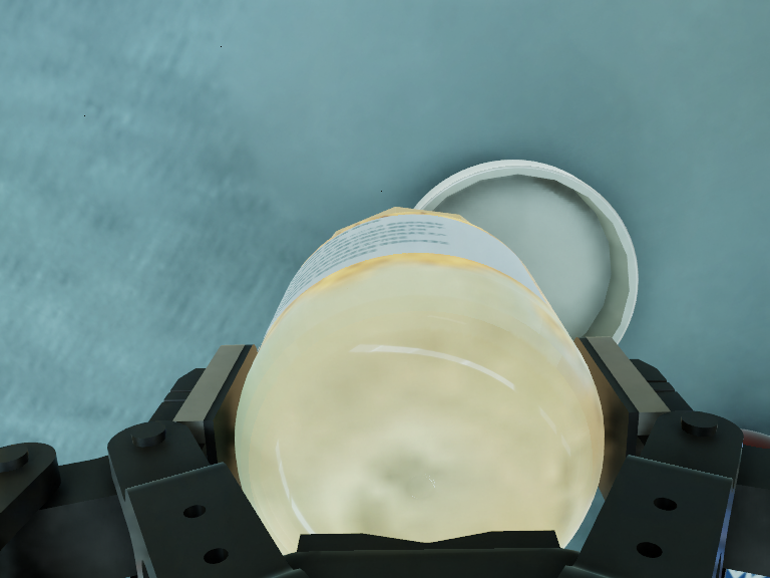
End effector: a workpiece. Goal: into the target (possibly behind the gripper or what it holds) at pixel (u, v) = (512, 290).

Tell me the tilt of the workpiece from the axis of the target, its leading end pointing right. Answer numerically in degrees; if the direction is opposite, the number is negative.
-1
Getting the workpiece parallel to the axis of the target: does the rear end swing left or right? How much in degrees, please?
Left, 1°
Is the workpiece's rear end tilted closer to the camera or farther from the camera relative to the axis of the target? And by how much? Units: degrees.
Farther, 1°
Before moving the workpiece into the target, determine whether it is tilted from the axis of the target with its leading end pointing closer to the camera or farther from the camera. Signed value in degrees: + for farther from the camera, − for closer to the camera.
-1
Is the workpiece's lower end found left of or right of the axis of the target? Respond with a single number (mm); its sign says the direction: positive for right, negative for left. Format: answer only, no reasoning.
-28.9
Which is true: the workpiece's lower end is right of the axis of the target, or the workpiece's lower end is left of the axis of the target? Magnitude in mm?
Left, 28.9 mm
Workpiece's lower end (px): [411, 323]
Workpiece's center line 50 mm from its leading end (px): [416, 410]
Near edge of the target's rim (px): [489, 178]
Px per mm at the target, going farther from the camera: 3.4
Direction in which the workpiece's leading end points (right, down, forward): [0.01, -0.30, 0.95]
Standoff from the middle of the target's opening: 13.2 mm
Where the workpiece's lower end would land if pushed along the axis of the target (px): [411, 307]
